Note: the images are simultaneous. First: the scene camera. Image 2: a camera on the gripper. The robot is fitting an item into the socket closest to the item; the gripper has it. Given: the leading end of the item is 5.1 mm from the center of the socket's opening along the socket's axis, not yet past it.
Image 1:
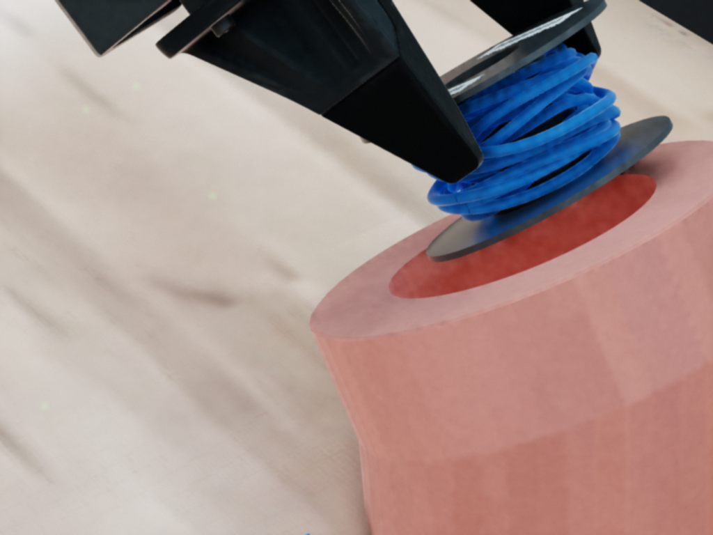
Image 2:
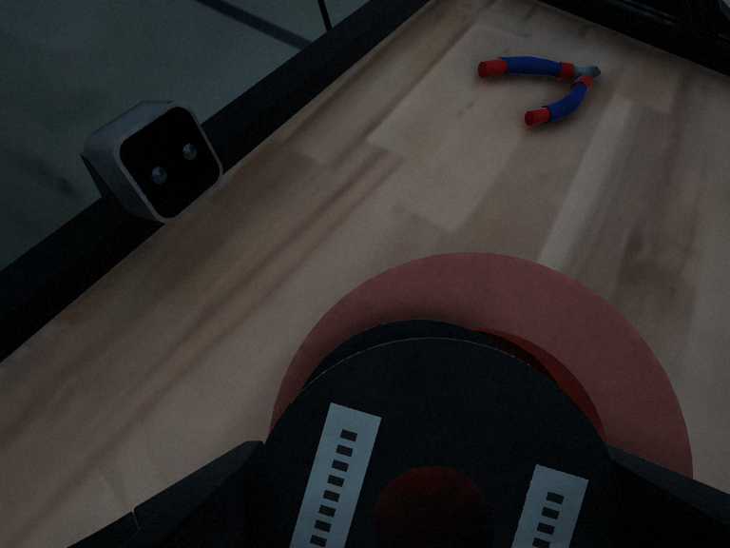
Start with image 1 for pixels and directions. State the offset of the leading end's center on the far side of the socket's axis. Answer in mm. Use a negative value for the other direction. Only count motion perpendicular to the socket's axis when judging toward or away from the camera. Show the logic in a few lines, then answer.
Image 1: leading end at (549, 191), socket at (521, 234)
Image 2: leading end at (418, 451), socket at (475, 460)
Let g be the gap along the axis, d the offset away from image 1's camera, and s the offset to the right in image 1
s ≈ 10.9 mm
In image 1 it looks 7.6 mm out along the axis: 0.97 g + 0.23 d = 7.6
In image 2 it looks -11.0 mm across the axis (right is positive): -1.0 d + 0.06 s = -11.0
Solving: g = 5.1 mm, d = 11.7 mm
Answer: 11.7

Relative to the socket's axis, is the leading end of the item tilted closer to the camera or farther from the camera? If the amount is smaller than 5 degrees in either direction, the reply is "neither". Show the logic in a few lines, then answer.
If it were straight, the item would be seen about 78° from end-on
It's seen about 81° from end-on
Its tail end leans 81 - 78 = 3° farther from the camera, so its leading end points closer to the camera
Answer: neither

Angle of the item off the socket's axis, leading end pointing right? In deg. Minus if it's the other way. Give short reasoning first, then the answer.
Leading end at (549, 191)
30 mm back along its center line: (492, 89)
If it were straight, that would be at (506, 83)
The difference has a component of 14.8 px left
At about 3.95 px/mm, that's 14.8 / 3.95 = 3.7 mm
Its tail end leans asin(3.7 / 30) = 7° that way, so its leading end points right
Answer: 7
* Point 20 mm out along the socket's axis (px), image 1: (491, 162)
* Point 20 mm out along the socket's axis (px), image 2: (490, 482)
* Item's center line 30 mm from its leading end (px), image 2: (429, 508)
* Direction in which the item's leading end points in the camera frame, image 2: [0.04, -0.01, 1.00]
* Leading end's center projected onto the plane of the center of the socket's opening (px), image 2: (417, 447)
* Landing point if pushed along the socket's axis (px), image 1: (557, 209)

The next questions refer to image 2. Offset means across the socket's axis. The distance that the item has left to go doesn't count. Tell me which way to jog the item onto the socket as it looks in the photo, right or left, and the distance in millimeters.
Right, 15.7 millimeters
